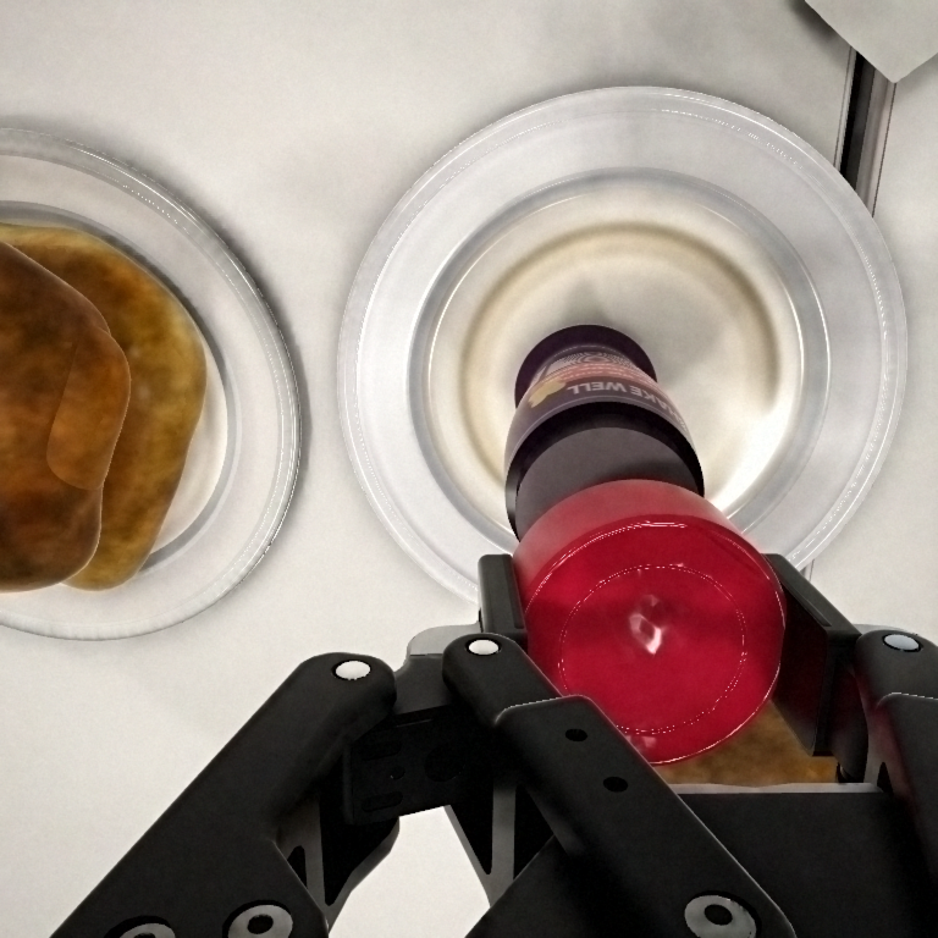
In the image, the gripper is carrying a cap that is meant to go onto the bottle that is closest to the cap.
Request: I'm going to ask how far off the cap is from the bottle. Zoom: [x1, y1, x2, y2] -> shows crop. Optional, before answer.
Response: [370, 320, 820, 770]
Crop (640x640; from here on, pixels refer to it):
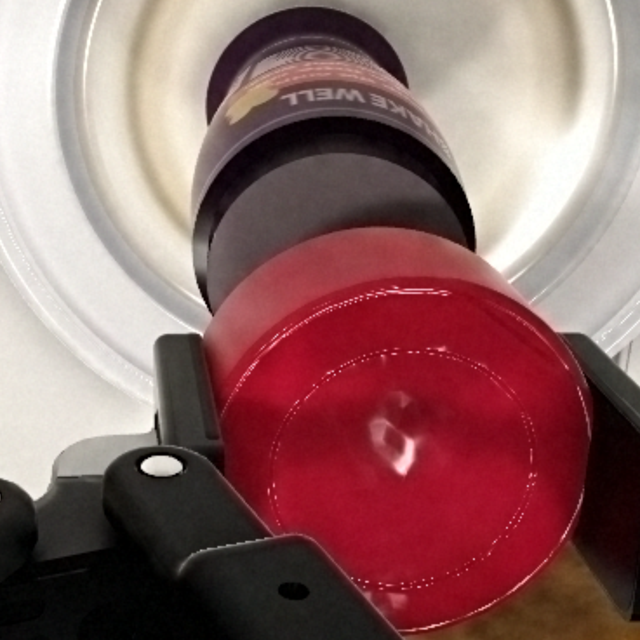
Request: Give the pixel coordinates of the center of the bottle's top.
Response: (337, 278)
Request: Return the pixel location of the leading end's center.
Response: (366, 396)
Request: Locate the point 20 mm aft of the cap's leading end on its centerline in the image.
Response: (400, 468)
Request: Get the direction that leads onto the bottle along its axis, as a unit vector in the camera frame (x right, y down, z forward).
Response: [0.08, -0.34, 0.94]
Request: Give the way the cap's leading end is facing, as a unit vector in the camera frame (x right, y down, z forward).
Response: [-0.03, -0.30, 0.95]
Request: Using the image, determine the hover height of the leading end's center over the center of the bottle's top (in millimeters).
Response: 30.3 mm
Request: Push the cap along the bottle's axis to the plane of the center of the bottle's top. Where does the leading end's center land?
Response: (348, 305)
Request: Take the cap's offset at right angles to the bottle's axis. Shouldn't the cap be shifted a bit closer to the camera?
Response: Yes
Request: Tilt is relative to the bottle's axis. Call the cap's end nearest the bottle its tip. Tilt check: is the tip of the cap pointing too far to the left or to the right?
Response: left
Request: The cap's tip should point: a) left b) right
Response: b
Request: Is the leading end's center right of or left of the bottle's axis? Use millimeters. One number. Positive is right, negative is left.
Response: 1.0
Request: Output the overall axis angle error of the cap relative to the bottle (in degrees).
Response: 7°
